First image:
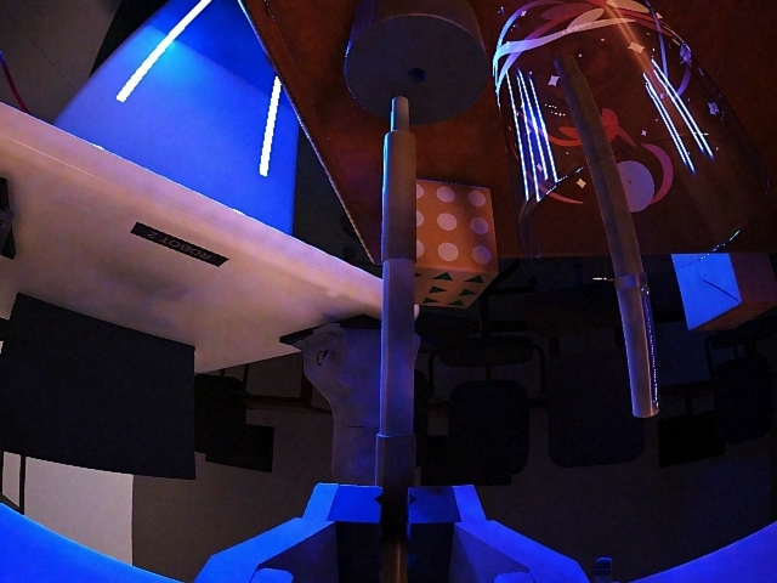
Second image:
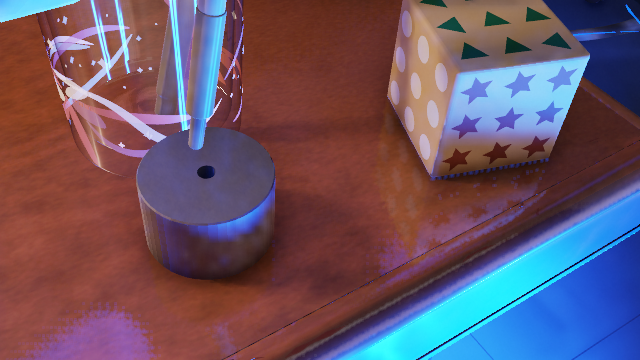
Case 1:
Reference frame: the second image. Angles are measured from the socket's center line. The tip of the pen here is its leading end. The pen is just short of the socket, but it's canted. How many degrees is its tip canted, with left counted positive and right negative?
+9°

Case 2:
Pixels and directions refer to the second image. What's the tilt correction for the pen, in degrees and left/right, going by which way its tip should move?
9° right

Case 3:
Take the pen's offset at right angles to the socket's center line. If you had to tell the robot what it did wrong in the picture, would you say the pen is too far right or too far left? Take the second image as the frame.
I'd say it's too far left.

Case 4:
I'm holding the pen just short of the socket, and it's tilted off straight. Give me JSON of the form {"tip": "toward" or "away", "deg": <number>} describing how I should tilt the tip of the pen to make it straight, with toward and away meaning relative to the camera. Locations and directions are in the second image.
{"tip": "away", "deg": 3}

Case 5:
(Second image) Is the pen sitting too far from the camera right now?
No

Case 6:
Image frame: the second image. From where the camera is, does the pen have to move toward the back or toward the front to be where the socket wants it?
back

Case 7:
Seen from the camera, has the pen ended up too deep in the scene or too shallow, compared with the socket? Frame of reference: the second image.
Too shallow
